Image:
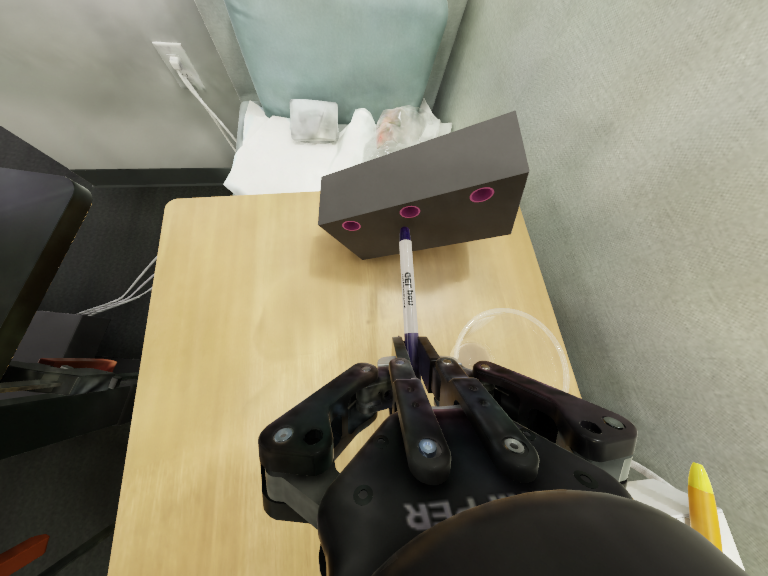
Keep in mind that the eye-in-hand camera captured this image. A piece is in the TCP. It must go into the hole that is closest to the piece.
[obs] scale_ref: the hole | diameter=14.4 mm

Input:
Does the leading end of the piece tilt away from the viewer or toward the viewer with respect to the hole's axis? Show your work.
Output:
If it were straight, the piece would be seen about 60° from end-on
It's seen about 58° from end-on
Its back end leans 60 - 58 = 2° toward the viewer, so its leading end points away from the viewer
=> Away
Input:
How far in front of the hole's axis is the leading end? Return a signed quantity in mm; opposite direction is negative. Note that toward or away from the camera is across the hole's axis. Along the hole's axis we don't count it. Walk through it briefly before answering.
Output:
Leading end at [404, 227], hole at [409, 212]
Gap along the axis ≈ 8.9 mm
Pushed straight in, it lands at [403, 218]
Its miss has a component of 6.1 px away from the viewer
Scale that way ≈ 0.67 px/mm
Offset = 6.1 / 0.67 = 9.1 mm
=> -9.1
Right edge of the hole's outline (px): [418, 211]
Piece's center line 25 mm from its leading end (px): [405, 253]
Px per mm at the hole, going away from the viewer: 0.7
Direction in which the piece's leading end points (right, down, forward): [-0.02, -0.95, 0.30]
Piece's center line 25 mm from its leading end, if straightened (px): [405, 254]
